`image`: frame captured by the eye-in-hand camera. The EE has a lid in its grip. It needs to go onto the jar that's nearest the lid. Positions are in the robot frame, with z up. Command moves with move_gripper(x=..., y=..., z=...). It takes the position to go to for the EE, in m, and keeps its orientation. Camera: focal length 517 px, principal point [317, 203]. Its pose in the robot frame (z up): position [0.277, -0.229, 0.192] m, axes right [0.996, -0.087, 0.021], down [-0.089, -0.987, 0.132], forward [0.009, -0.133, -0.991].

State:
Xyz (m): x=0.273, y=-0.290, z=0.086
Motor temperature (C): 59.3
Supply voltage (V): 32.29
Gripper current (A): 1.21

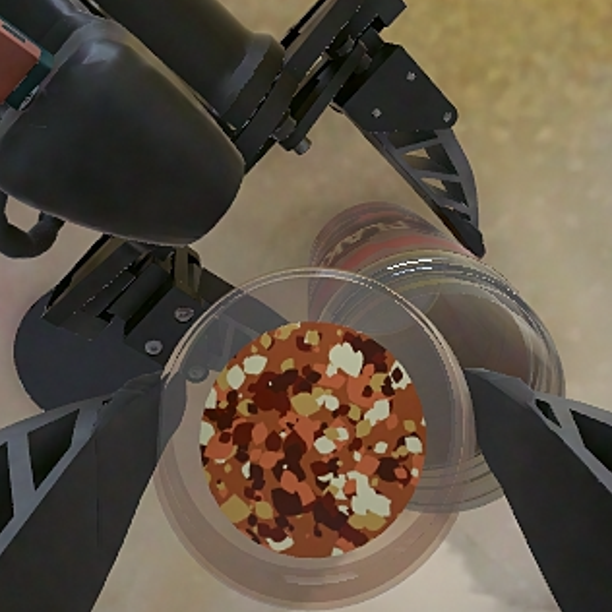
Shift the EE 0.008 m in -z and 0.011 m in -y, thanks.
move_gripper(x=0.273, y=-0.301, z=0.078)
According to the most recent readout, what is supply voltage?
32.29 V
